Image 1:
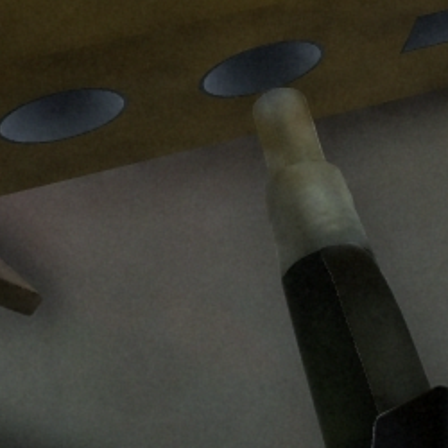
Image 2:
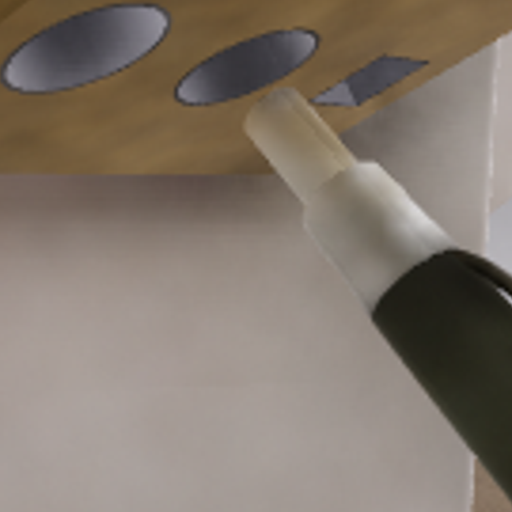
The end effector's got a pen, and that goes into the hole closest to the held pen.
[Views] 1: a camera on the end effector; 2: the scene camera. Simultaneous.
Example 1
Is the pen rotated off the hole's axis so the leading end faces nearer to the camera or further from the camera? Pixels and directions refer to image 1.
Further
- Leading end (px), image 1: x=278, y=103
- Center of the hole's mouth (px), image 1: x=262, y=70
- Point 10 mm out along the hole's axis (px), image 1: x=287, y=151
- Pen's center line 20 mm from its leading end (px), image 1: x=326, y=252
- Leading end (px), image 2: x=269, y=109
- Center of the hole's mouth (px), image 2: x=247, y=68
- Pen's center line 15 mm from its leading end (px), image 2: x=367, y=225
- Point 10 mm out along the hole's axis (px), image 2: x=287, y=163
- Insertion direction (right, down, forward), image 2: [-0.34, -0.88, 0.34]
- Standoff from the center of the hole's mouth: 4.4 mm
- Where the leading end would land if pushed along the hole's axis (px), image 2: x=252, y=68
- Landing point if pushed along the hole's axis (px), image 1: x=267, y=68

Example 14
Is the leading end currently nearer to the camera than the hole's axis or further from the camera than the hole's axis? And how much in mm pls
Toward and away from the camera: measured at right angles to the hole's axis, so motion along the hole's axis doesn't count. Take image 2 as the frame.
0.4 mm further

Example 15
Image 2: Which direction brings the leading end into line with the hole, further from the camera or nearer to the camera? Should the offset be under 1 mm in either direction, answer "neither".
neither
